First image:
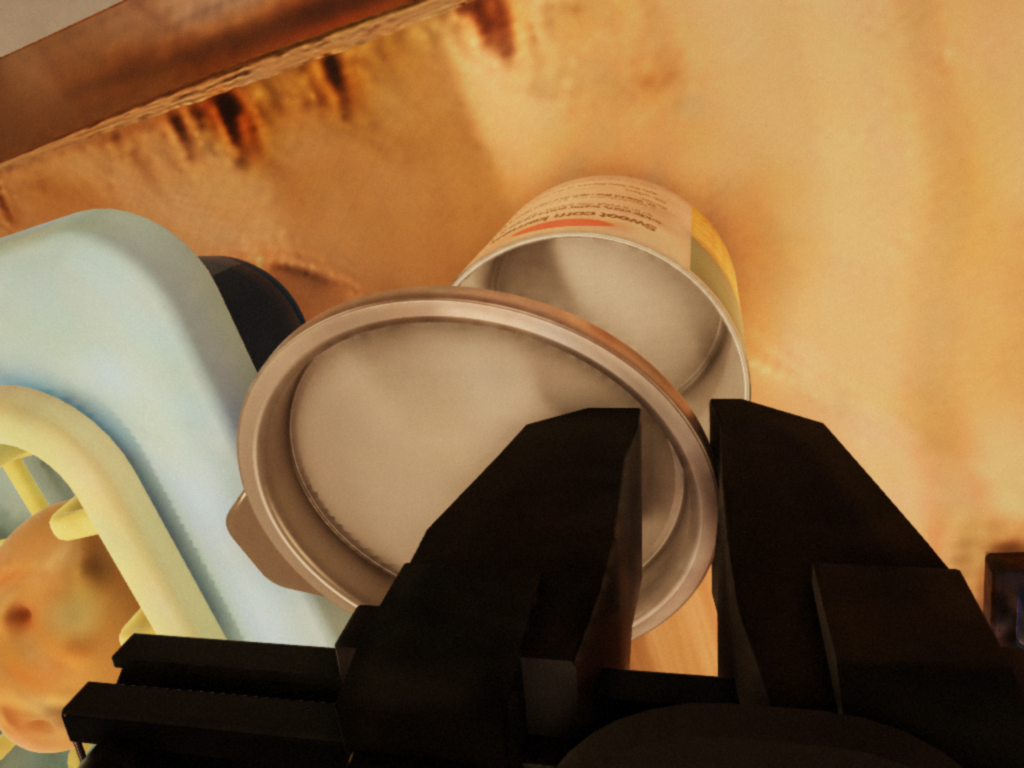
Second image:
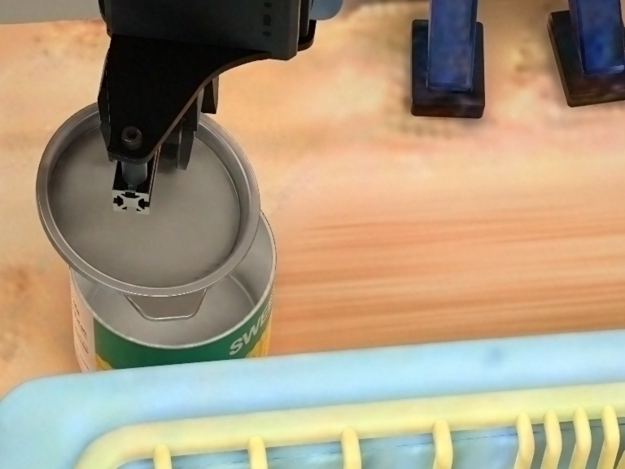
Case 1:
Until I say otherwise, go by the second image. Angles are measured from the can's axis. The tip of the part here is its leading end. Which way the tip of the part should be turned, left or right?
It should be turned to the right.
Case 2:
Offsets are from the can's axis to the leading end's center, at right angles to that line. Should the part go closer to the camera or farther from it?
Farther
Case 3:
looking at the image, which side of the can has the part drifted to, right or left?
left
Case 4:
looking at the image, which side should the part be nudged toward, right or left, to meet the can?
right
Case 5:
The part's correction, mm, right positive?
8 mm
